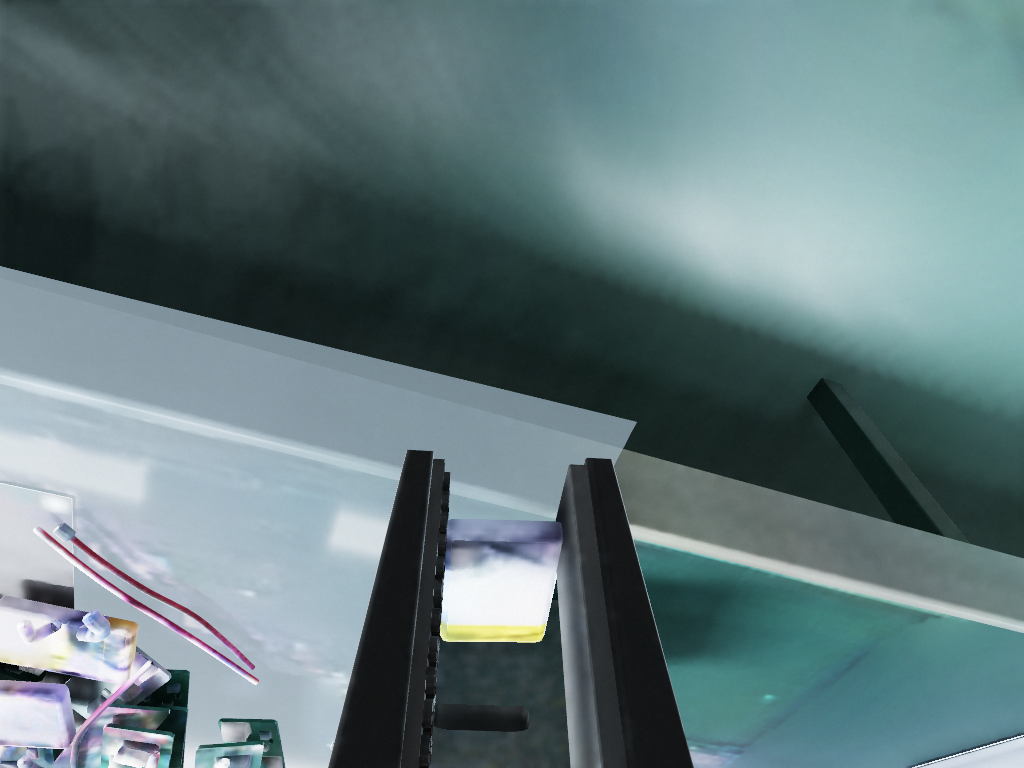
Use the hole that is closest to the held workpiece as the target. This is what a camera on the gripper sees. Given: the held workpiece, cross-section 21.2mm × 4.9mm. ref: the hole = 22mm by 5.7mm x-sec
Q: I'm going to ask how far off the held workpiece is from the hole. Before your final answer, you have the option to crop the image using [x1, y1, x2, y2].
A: [330, 438, 660, 768]
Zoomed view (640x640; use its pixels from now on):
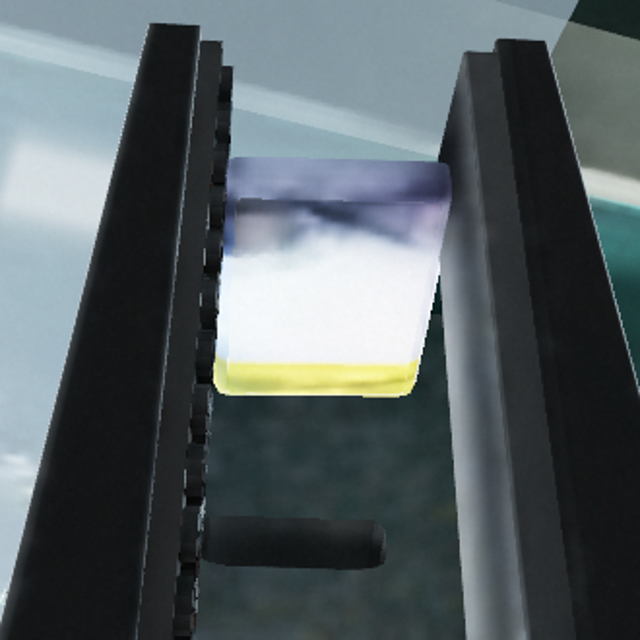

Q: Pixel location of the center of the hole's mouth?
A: (292, 542)

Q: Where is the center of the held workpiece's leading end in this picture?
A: (313, 381)

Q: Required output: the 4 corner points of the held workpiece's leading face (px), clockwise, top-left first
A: (214, 360), (409, 362), (413, 402), (212, 400)

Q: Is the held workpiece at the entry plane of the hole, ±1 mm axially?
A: no

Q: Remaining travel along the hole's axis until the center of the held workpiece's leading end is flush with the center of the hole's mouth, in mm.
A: 26.1 mm

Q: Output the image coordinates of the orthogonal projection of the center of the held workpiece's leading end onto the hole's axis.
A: (311, 410)

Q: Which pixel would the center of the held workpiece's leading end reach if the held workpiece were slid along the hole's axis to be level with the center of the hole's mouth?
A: (294, 513)

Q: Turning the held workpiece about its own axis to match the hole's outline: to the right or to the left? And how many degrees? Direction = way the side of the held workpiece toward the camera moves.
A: 2° left

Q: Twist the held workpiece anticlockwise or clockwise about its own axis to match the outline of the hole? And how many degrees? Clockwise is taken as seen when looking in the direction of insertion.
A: 2° clockwise

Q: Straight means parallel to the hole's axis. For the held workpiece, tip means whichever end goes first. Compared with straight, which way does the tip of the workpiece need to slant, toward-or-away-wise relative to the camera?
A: Toward the camera

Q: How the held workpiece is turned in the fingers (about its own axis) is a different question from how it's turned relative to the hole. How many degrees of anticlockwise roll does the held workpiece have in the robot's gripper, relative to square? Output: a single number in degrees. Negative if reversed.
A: 1

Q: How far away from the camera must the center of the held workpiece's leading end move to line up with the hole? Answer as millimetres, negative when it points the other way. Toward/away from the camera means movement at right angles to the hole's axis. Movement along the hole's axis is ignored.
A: -3.4
